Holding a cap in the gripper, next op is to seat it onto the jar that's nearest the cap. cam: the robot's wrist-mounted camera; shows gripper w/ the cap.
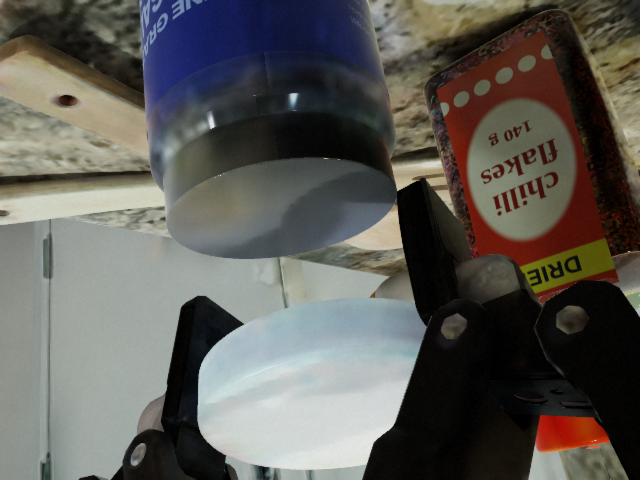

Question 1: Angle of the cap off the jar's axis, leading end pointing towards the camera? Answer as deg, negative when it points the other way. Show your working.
If it were straight, the cap would be seen about 83° from end-on
It's seen about 64° from end-on
Its back end leans 83 - 64 = 19° nearer to the camera, so its leading end points further from the camera
Final answer: -19
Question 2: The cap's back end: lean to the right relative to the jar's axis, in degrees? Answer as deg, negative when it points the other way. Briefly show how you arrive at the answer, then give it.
Leading end at (339, 374)
10 mm back along its center line: (343, 414)
If it were straight, that would be at (346, 417)
The difference has a component of 2.6 px to the left
At about 4.34 px/mm, that's 2.6 / 4.34 = 0.6 mm
Its back end leans asin(0.6 / 10) = 3° that way, so its leading end points to the right
Final answer: -3
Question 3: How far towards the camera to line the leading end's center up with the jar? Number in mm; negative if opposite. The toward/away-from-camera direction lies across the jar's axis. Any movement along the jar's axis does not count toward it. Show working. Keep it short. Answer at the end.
Leading end at (339, 374), jar at (284, 218)
Gap along the axis ≈ 39.7 mm
Pushed straight on, it lands at (312, 223)
Its miss has a component of 9.4 px further from the camera
Scale that way ≈ 1.52 px/mm
Offset = 9.4 / 1.52 = 6.2 mm
Final answer: 6.2
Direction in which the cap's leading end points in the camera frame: [-0.08, -0.77, 0.64]
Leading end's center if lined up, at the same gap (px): (309, 376)
